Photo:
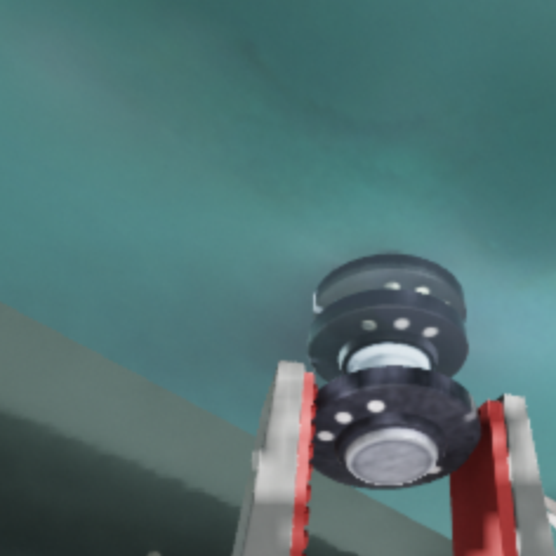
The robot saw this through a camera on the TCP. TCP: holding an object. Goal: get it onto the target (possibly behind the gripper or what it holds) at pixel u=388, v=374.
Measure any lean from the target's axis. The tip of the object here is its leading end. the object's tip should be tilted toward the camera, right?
yes
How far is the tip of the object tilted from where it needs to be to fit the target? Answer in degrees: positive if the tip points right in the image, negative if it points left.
-1.8°
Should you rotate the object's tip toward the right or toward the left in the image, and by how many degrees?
Toward the right, 1.8°
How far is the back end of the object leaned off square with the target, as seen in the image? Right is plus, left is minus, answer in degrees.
1.8°
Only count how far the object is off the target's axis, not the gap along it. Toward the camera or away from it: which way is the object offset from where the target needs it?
Toward
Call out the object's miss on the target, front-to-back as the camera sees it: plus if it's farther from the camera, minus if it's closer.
-2.9 mm
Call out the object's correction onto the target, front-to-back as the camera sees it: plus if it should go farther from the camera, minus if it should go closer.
+2.9 mm
